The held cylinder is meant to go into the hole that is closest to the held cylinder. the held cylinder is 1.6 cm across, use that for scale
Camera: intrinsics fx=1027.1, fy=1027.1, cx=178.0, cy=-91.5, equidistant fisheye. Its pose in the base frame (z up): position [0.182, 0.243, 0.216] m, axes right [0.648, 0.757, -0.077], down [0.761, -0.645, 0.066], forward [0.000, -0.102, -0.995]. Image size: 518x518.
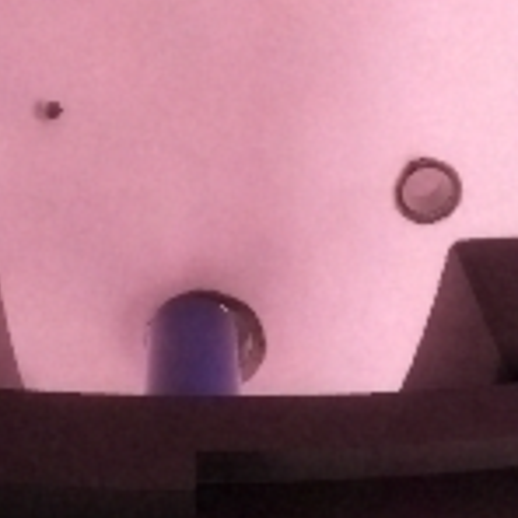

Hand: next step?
Tilt the held cylinder's back end 4.1 degrees left, pivoting on its leading end. Shift the held cylinder 2.8 mm right and 2.8 mm farther from the camera. Then push it straight in.

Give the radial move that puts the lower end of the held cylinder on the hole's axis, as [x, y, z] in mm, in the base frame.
[4.0, -0.1, 0.0]

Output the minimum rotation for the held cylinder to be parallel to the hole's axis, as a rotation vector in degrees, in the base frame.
[2, -4, 0]

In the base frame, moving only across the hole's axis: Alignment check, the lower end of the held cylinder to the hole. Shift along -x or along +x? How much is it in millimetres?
+x, 4.0 mm
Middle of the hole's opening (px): (205, 342)
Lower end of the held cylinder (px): (191, 333)
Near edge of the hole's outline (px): (211, 302)
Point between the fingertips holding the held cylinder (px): (187, 426)
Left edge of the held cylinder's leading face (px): (147, 329)
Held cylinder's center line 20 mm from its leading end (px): (192, 390)
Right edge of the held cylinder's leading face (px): (235, 337)
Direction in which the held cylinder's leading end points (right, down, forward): [0.01, -0.09, 1.00]
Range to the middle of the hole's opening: 19.5 cm
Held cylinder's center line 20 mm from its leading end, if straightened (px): (183, 387)
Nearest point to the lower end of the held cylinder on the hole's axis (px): (205, 348)
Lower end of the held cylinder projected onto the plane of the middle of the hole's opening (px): (192, 327)
